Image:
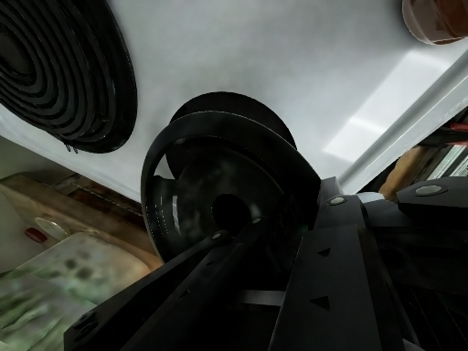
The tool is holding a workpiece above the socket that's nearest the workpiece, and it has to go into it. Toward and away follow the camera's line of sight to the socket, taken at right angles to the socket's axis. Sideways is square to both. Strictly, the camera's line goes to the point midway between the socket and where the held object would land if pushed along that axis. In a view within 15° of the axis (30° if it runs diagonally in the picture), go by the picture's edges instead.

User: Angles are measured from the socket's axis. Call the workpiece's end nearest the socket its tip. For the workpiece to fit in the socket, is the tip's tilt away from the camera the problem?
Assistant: Yes
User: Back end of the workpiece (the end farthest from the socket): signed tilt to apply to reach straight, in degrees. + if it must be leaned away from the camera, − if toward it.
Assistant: 10°
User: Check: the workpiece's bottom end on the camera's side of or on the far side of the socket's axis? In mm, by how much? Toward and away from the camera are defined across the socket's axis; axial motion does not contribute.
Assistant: far side, 7.0 mm
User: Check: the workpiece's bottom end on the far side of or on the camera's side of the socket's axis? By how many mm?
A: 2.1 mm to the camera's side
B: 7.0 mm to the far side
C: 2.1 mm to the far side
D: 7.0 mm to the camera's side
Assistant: B
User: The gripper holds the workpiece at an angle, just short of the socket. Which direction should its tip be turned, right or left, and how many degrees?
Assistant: Left, 21 degrees
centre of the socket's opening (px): [226, 166]
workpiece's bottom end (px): [231, 215]
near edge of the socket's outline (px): [255, 98]
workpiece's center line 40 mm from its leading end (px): [206, 235]
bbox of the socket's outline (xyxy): [165, 92, 298, 215]
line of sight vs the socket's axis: 35°
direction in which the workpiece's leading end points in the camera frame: [0.51, -0.22, 0.83]
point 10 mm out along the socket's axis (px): [224, 170]
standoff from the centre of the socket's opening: 64.8 mm
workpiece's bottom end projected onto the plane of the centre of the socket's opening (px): [244, 179]
